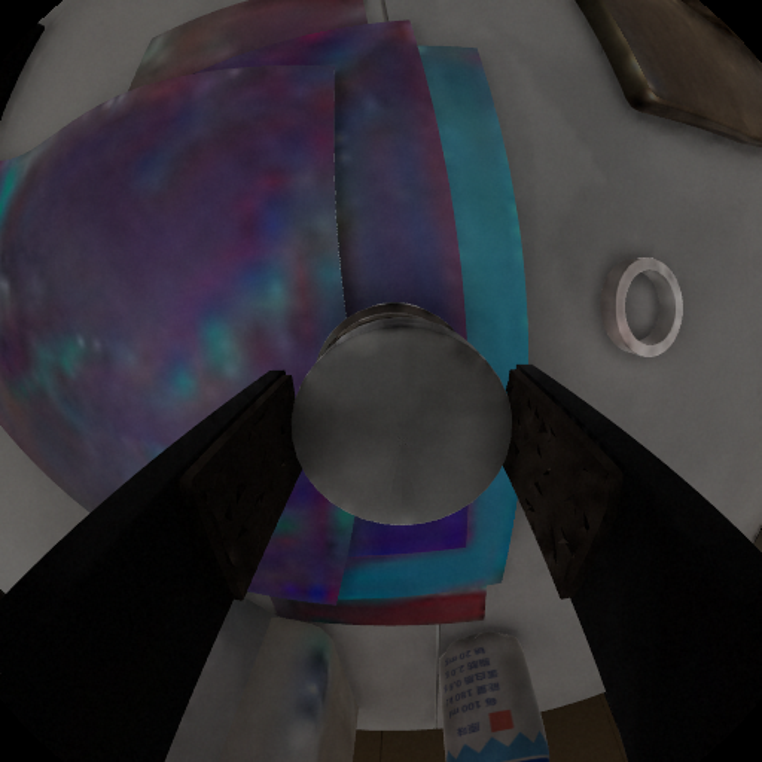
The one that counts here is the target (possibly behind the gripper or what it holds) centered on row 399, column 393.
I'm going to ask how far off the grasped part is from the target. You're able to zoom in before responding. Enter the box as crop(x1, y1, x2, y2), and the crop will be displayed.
crop(260, 230, 610, 580)
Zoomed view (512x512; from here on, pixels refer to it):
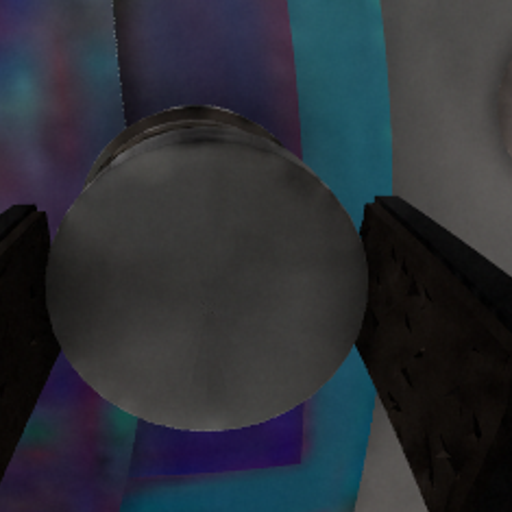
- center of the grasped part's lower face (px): [206, 267]
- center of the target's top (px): [194, 247]
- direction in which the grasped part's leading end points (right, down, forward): [0.05, -0.31, 0.95]
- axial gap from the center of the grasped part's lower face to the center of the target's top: 4.9 mm
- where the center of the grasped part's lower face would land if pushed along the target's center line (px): [206, 259]
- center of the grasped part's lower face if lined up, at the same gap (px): [194, 255]
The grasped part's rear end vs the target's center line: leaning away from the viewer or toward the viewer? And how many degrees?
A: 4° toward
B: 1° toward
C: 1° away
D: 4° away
D
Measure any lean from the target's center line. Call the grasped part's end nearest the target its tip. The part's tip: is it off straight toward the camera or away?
Toward, by 4°.
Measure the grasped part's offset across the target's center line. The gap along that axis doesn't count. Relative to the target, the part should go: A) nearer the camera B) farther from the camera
A
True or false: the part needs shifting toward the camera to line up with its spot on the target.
True
